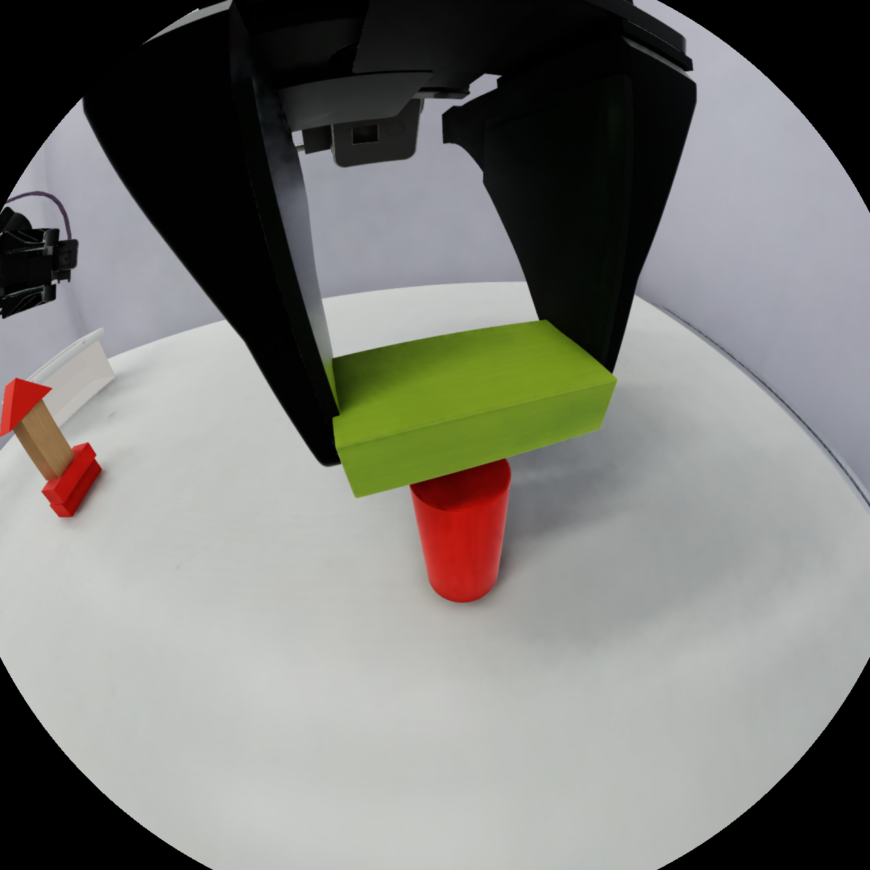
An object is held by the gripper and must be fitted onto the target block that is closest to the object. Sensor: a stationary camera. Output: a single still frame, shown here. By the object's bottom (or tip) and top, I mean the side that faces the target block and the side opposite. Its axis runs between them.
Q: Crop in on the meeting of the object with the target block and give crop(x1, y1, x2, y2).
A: crop(300, 230, 700, 630)
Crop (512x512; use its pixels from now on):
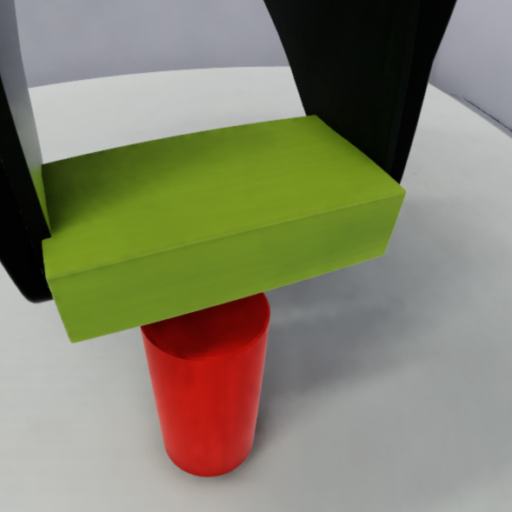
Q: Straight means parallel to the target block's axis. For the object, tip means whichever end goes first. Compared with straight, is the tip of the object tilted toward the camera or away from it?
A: The tip is tilted 6° away from the camera.
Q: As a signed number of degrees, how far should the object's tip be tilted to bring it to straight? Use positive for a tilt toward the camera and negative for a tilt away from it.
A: +6°
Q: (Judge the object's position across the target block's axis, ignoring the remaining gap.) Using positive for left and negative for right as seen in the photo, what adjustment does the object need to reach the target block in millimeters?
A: +2 mm
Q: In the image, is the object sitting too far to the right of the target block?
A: Yes
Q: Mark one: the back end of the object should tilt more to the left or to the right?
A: left
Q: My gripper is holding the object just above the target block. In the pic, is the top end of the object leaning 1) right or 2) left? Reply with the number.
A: 1
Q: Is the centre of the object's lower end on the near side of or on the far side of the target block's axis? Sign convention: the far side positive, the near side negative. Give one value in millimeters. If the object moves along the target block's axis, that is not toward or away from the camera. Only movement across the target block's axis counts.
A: -1
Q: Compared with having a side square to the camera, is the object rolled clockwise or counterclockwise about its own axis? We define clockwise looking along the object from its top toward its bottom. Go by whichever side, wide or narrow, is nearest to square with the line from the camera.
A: Counterclockwise
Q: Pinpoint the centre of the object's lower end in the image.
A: (214, 240)
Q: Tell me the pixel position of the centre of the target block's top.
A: (204, 307)
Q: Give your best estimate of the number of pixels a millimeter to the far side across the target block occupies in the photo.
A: 3.8
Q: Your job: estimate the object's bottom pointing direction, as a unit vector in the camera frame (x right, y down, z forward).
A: [0.05, 0.71, 0.70]
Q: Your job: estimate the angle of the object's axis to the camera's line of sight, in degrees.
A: 48°
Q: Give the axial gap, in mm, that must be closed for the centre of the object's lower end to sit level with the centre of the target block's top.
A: 16 mm
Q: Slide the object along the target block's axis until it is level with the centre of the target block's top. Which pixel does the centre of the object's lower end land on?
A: (216, 310)
